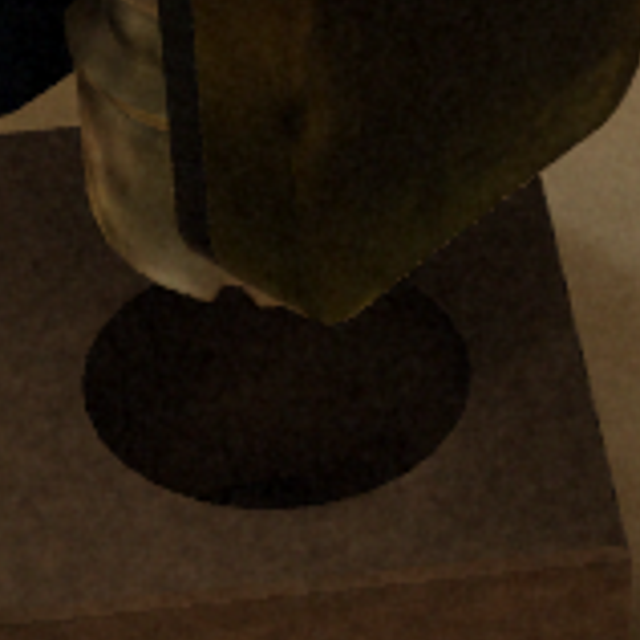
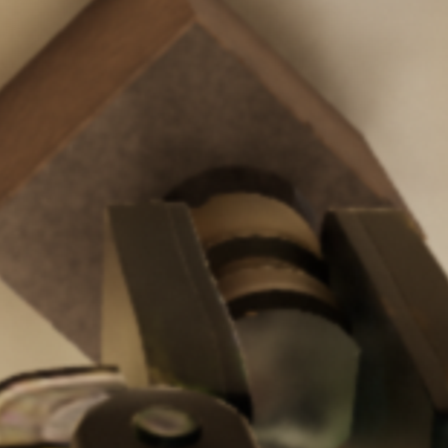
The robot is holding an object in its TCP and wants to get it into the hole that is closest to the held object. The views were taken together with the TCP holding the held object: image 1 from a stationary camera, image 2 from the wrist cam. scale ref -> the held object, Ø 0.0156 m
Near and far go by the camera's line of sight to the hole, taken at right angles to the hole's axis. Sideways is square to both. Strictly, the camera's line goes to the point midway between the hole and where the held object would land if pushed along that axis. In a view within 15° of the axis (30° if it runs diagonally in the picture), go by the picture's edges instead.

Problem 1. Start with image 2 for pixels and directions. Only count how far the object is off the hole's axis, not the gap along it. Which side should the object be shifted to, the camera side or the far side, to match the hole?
The far side, 2.0 mm.
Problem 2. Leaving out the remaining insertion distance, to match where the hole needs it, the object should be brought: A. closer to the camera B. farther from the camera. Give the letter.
B
